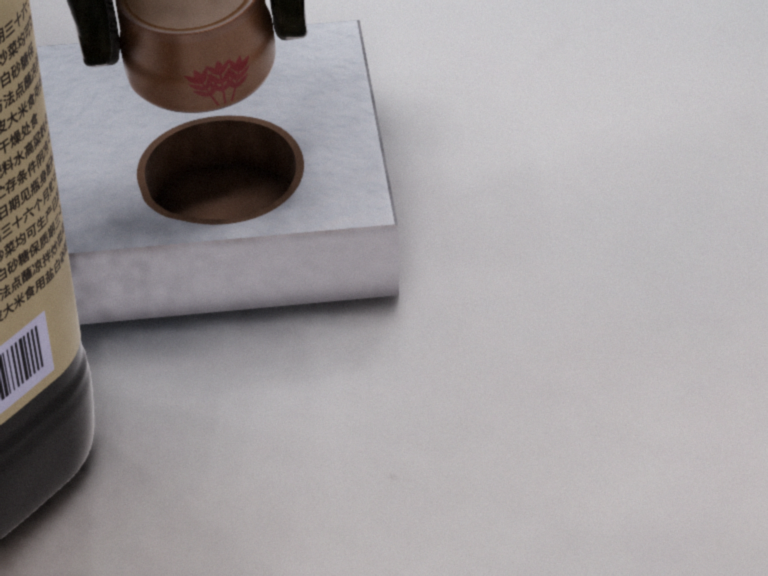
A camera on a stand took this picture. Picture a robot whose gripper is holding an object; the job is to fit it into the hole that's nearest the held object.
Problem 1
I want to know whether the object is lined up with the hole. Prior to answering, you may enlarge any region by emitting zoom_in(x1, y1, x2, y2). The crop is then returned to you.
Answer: zoom_in(30, 0, 380, 350)
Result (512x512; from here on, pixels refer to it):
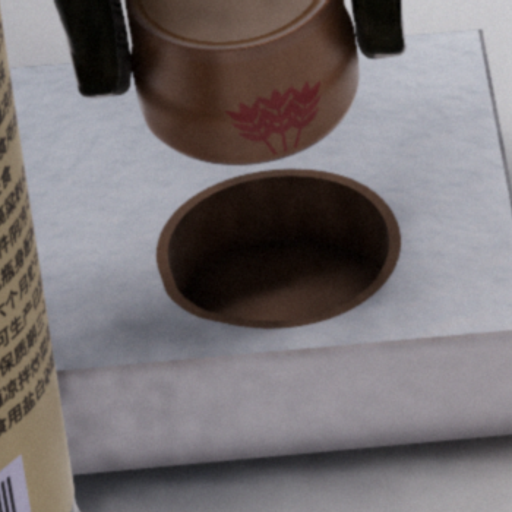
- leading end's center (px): (249, 91)
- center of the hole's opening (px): (277, 246)
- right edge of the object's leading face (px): (361, 78)
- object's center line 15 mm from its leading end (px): (236, 16)
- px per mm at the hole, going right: 6.4
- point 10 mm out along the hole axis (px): (273, 197)
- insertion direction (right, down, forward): [0.01, 0.72, 0.69]
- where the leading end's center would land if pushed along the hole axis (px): (261, 227)

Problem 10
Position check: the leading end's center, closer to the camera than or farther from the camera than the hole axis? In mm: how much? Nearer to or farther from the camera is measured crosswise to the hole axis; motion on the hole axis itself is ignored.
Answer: farther, 5.0 mm

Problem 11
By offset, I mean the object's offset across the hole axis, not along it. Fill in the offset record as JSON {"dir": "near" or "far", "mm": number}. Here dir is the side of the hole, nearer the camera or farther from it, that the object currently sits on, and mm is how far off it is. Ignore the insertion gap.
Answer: {"dir": "far", "mm": 5.0}

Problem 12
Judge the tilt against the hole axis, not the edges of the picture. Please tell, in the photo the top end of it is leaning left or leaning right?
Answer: left

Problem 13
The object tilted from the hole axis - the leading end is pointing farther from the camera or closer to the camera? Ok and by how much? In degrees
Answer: farther, 4.5 deg

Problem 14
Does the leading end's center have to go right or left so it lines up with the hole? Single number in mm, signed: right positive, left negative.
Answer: +2.1

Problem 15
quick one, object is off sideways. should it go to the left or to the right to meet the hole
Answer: to the right
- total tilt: 5.7 deg
